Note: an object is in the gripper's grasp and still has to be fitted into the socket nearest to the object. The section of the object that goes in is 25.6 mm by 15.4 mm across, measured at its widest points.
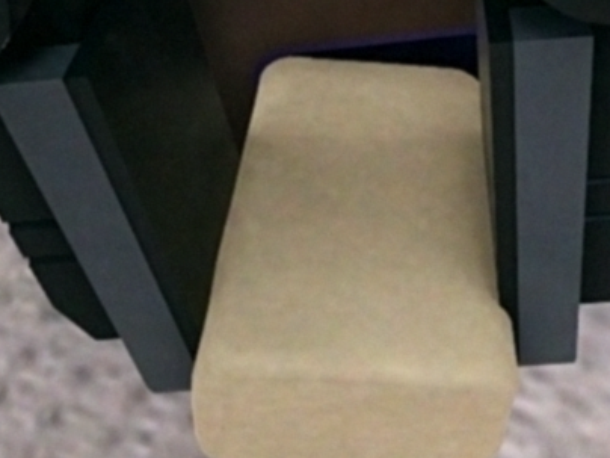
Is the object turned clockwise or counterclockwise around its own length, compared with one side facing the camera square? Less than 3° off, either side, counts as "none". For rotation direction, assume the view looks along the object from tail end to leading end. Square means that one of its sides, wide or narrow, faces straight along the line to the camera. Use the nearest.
none
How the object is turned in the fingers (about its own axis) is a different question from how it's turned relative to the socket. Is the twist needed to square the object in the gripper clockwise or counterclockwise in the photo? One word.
counterclockwise
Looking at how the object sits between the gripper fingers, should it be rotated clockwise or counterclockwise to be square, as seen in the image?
Counterclockwise
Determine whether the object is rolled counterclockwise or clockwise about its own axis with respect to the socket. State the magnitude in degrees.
clockwise, 12°
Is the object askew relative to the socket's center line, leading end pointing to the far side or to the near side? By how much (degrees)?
far side, 1°
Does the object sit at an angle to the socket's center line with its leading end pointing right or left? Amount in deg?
right, 1°
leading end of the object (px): [372, 111]
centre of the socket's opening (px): [393, 106]
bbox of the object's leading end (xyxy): [262, 51, 484, 164]
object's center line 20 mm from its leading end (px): [365, 233]
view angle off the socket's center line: 37°
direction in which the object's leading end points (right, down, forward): [-0.03, -0.63, 0.78]
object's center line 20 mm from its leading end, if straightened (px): [370, 234]
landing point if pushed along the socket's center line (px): [372, 106]
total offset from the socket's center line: 2.4 mm
